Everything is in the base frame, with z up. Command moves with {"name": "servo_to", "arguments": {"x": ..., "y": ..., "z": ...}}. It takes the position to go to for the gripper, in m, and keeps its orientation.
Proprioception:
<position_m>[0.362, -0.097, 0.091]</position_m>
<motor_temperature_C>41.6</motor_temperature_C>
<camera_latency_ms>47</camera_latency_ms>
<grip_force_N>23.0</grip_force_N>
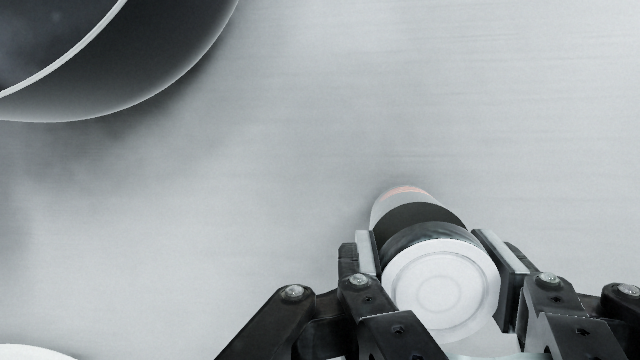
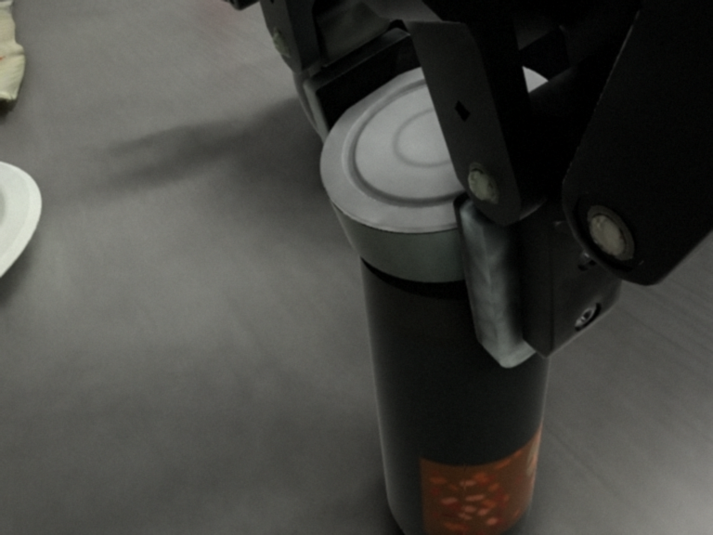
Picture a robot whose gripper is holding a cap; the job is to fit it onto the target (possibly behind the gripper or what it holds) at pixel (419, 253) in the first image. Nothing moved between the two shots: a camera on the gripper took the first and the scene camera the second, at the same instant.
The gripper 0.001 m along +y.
{"name": "servo_to", "arguments": {"x": 0.362, "y": -0.096, "z": 0.091}}
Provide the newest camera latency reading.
47 ms
